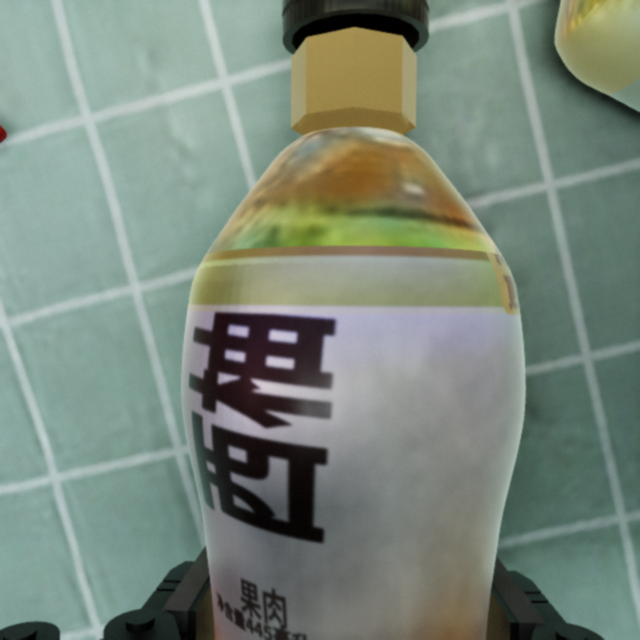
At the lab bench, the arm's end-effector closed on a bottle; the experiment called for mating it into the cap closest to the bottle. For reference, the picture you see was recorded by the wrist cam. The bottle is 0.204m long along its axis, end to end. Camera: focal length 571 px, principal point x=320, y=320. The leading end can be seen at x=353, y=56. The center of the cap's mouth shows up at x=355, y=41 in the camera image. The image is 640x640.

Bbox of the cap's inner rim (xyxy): [292, 13, 419, 63]
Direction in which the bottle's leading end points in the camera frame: [0.01, -1.00, -0.03]
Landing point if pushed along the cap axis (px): x=353, y=32
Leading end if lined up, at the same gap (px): x=355, y=64
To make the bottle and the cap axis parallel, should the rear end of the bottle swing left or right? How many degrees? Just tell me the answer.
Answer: Right, 1°
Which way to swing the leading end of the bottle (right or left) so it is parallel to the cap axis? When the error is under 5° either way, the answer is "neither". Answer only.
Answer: neither
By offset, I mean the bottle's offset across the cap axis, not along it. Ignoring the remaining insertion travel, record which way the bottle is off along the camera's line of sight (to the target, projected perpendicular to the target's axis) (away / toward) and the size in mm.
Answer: Toward, 4.7 mm
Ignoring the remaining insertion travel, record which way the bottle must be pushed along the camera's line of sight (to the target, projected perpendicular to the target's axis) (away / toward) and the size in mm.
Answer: Away, 4.7 mm
